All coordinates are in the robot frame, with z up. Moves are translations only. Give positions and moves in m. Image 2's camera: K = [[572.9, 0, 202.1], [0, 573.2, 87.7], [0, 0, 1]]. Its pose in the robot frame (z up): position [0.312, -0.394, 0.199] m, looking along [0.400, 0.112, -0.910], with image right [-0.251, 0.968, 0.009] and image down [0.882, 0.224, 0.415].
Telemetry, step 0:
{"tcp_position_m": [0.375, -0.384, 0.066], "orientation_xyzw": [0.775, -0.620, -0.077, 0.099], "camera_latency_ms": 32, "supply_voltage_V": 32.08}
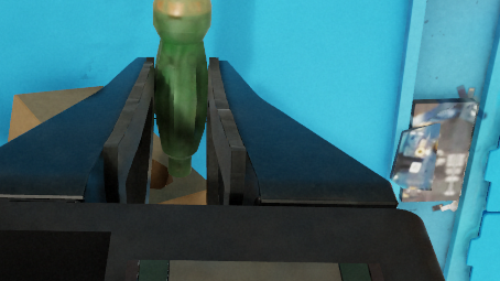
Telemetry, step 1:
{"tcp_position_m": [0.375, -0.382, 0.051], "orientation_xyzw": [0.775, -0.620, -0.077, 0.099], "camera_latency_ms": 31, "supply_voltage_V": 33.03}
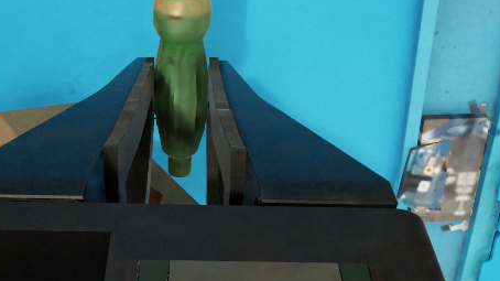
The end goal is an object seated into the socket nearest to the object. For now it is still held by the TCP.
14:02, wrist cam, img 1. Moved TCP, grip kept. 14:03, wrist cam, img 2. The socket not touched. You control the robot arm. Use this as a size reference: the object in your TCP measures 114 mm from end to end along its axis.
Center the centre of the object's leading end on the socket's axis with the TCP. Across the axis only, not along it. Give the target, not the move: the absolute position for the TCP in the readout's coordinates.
[0.375, -0.392, 0.052]
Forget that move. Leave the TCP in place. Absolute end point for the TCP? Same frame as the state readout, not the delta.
[0.375, -0.382, 0.051]
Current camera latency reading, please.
31 ms
